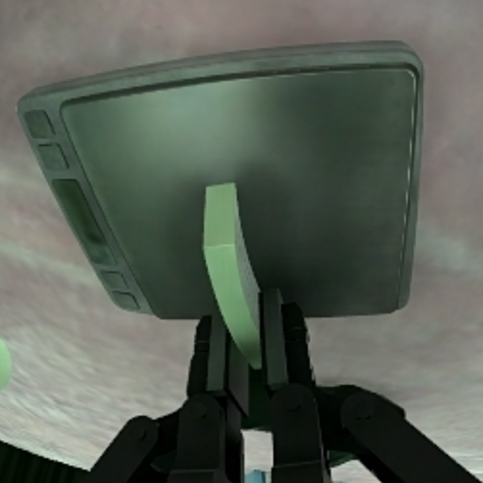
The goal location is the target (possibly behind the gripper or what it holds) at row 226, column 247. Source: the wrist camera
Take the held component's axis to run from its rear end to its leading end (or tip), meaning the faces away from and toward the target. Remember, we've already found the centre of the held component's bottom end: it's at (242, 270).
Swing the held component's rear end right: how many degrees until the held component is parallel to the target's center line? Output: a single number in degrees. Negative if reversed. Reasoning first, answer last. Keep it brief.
Leading end at (242, 270)
10 mm back along its center line: (243, 297)
If it were straight, that would be at (237, 294)
The difference has a component of 6.1 px right
At about 3.36 px/mm, that's 6.1 / 3.36 = 1.8 mm
Its rear end leans asin(1.8 / 10) = 10° that way, so its leading end points left
Answer: -10
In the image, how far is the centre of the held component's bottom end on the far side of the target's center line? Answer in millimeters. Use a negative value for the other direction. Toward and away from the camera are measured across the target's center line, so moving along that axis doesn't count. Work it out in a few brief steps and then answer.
Leading end at (242, 270), target at (247, 226)
Gap along the axis ≈ 10.1 mm
Pushed straight on, it lands at (246, 247)
Its miss has a component of 20.9 px away from the camera
Scale that way ≈ 2.26 px/mm
Offset = 20.9 / 2.26 = 9.2 mm
Answer: +9.2
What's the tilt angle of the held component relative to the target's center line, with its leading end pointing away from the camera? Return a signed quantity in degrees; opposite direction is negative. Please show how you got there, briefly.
If it were straight, the held component would be seen about 48° from end-on
It's seen about 56° from end-on
Its rear end leans 56 - 48 = 8° away from the camera, so its leading end points towards the camera
Answer: -8
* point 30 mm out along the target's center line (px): (233, 300)
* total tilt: 13°
